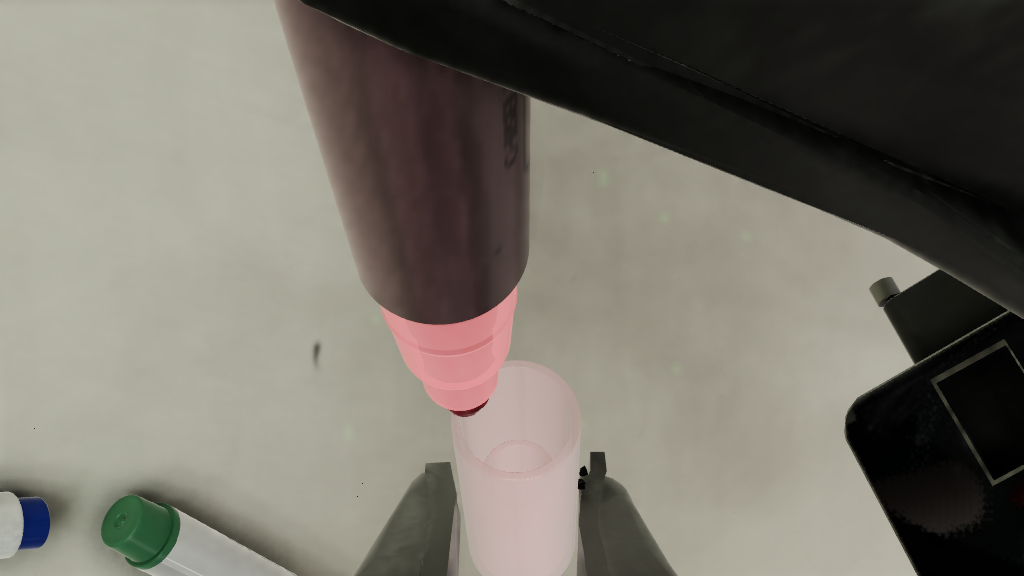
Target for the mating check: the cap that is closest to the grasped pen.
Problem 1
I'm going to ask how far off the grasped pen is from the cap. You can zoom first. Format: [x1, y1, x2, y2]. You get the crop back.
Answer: [250, 126, 700, 576]
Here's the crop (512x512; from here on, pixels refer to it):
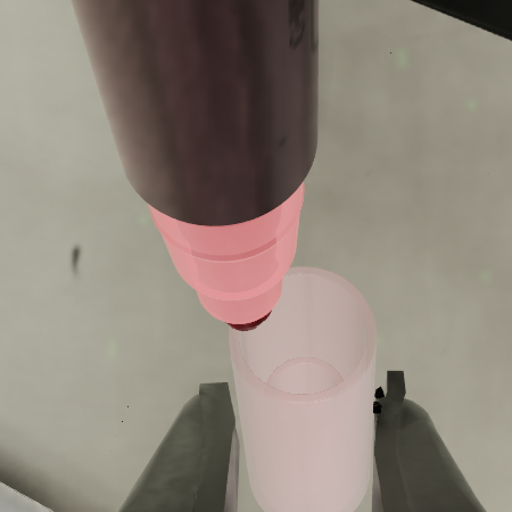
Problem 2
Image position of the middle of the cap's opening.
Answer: (302, 333)
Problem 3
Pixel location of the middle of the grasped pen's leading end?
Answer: (248, 318)
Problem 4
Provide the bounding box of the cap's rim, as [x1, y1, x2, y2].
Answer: [238, 274, 366, 393]
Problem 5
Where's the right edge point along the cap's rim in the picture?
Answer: (366, 326)
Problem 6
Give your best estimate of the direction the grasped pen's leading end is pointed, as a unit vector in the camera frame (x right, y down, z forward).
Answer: [0.02, 0.47, 0.88]
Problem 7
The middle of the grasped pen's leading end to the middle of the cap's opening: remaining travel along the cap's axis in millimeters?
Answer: 14.1 mm
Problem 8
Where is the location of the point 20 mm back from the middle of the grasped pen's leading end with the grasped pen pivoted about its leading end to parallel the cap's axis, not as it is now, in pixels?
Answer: (230, 190)
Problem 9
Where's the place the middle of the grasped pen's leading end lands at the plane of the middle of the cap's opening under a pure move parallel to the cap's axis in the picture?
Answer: (258, 385)
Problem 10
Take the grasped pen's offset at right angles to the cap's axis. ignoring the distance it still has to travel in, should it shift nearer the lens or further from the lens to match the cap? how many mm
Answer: further from the lens, 4.2 mm
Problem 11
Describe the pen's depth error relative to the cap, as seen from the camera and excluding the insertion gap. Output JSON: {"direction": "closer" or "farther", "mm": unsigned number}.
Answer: {"direction": "closer", "mm": 4.2}
